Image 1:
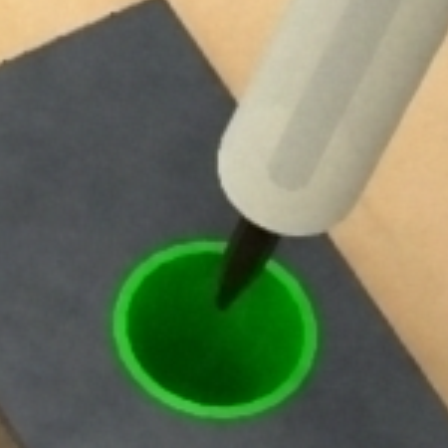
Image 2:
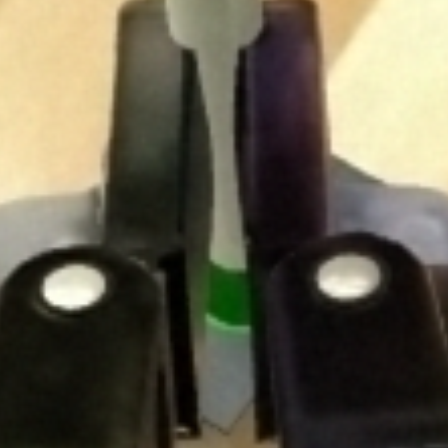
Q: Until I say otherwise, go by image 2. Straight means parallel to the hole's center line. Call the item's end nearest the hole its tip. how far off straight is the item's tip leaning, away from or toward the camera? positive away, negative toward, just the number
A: +6°

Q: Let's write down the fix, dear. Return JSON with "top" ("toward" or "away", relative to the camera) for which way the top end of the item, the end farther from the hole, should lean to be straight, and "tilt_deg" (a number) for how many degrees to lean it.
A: {"top": "away", "tilt_deg": 6}

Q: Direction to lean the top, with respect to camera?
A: Away from the camera.
